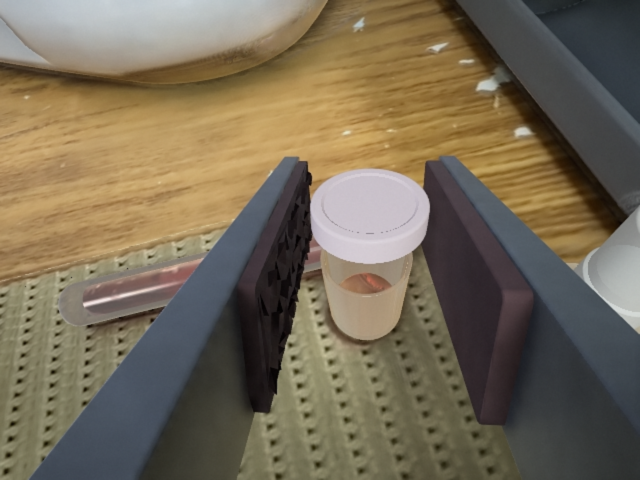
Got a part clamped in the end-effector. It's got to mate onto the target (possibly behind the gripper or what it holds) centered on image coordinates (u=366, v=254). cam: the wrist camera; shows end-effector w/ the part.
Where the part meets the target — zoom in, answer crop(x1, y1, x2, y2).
crop(280, 90, 520, 330)
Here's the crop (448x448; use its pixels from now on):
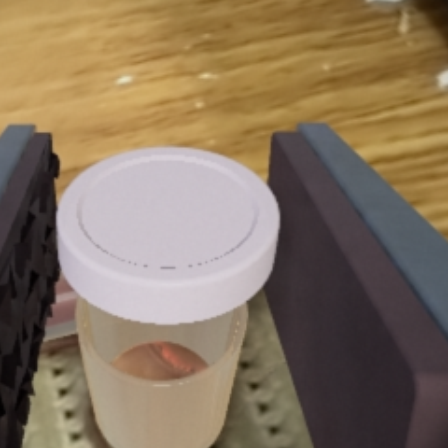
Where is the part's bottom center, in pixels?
(164, 247)
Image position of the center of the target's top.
(160, 307)
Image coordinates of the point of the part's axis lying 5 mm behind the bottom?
(166, 211)
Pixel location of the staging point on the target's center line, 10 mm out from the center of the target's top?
(161, 263)
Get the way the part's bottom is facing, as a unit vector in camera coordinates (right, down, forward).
[0.06, 0.72, 0.69]
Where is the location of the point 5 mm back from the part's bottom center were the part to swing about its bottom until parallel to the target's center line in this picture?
(165, 220)
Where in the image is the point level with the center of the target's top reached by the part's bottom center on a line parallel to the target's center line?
(163, 306)
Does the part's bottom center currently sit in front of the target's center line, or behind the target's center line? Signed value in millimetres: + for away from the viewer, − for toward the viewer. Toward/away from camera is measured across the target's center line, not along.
0.2
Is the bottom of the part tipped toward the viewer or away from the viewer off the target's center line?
Toward
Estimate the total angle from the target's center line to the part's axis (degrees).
14°
